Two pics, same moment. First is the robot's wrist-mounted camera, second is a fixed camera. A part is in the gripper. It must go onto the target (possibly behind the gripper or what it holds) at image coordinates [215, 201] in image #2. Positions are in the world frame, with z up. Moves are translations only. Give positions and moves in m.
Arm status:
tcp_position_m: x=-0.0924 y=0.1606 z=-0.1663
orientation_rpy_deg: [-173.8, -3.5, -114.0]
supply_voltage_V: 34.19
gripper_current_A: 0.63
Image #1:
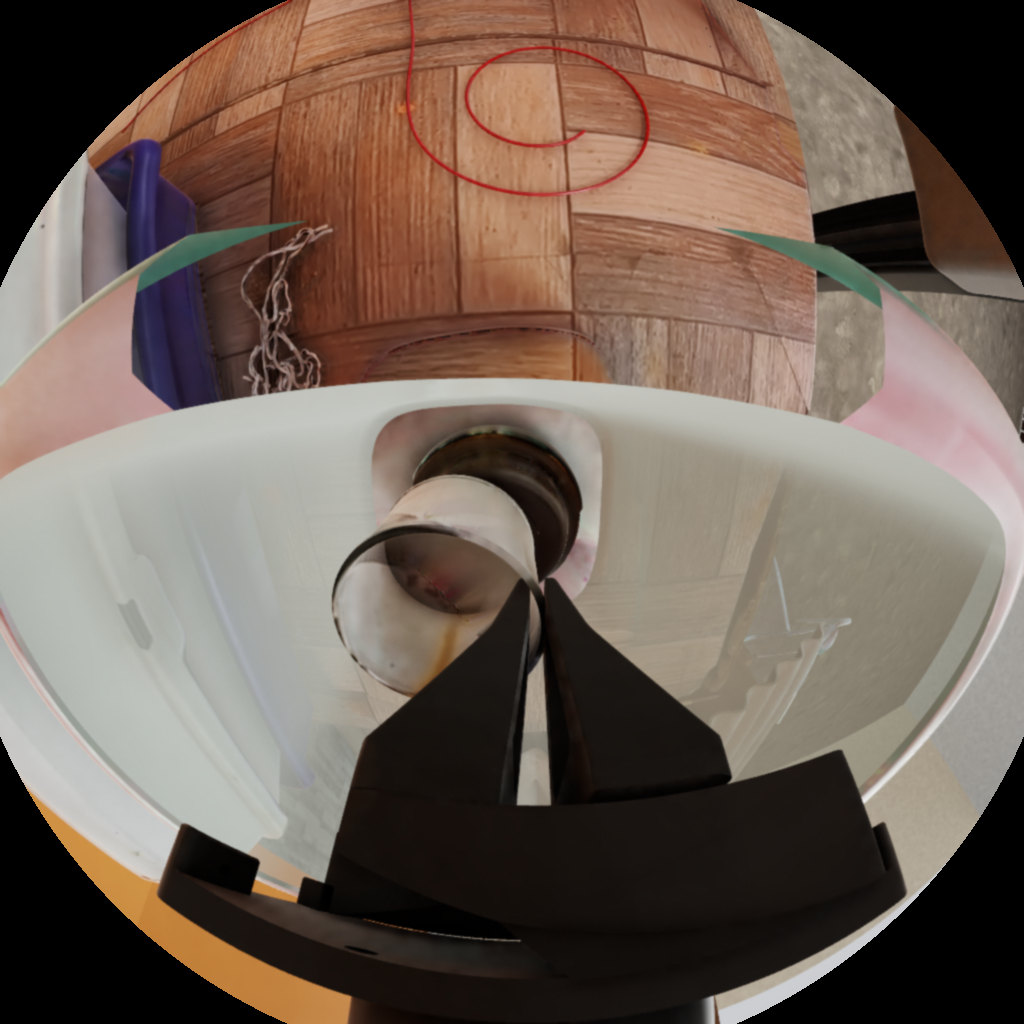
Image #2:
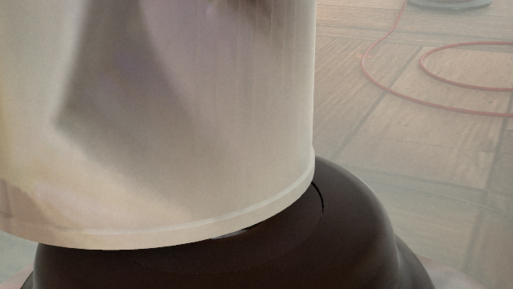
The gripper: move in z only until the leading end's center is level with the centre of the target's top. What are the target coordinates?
x=-0.0924 y=0.1606 z=-0.1716
